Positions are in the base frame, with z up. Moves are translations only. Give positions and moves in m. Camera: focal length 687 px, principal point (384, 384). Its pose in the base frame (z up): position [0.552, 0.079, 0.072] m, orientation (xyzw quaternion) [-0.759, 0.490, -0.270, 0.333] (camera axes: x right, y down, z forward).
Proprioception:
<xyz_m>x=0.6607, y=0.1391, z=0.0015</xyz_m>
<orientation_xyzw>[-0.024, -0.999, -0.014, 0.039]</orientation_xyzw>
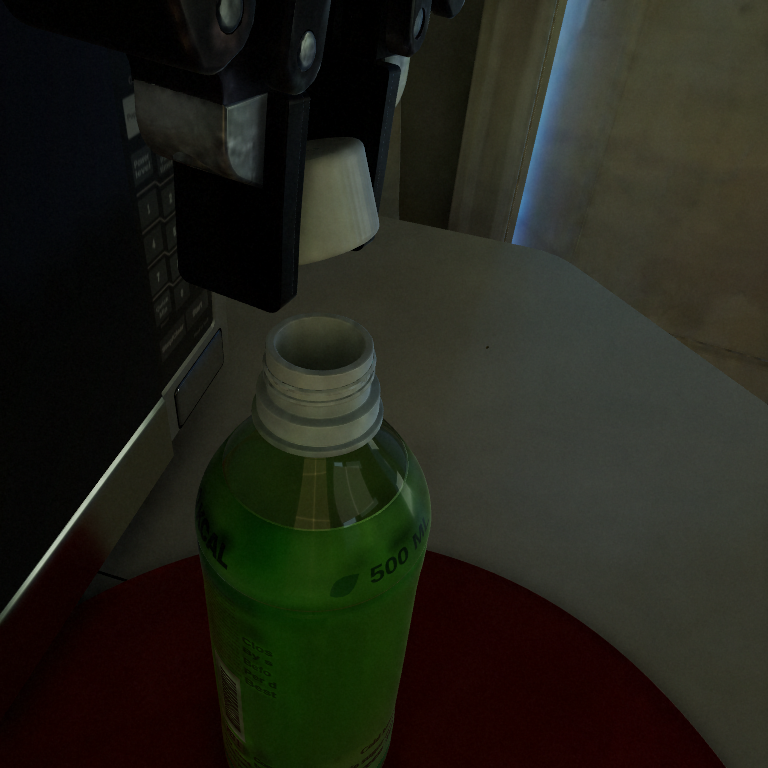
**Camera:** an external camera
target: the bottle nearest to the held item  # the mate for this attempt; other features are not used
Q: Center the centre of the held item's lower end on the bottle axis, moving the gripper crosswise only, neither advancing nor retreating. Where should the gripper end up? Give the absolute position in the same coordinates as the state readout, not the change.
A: x=0.6679, y=0.1387, z=0.0015

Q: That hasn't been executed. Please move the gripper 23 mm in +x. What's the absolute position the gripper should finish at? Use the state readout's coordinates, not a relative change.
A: x=0.6837, y=0.1391, z=0.0015
